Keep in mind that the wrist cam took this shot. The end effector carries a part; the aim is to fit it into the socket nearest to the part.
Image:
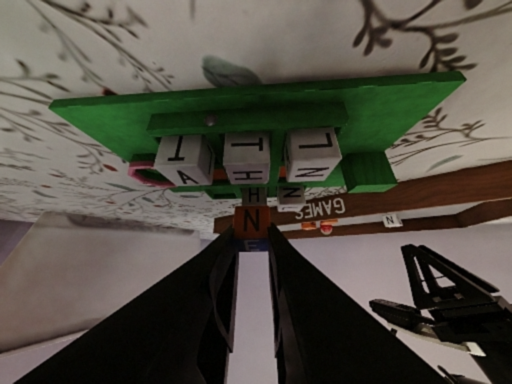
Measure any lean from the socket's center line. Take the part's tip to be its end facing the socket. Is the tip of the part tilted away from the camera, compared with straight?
Yes
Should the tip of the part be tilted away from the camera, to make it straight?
No
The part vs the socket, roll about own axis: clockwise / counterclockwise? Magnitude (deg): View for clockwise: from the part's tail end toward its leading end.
Clockwise, 2°
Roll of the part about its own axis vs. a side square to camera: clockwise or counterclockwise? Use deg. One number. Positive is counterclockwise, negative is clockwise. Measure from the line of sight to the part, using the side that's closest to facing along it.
3
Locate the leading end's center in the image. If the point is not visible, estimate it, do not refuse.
(252, 214)
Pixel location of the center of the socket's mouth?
(252, 177)
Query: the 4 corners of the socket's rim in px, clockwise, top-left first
(232, 168), (270, 167), (269, 183), (238, 184)
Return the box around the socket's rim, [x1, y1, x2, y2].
[232, 167, 270, 184]
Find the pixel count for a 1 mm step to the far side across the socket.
0.7
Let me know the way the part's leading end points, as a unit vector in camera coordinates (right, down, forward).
[0.00, -0.74, 0.67]
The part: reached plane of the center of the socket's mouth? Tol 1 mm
No
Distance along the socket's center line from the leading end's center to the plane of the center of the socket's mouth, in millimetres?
26.3 mm
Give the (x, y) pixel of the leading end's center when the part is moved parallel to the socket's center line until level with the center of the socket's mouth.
(252, 177)
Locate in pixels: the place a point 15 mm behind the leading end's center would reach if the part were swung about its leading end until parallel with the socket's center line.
(252, 239)
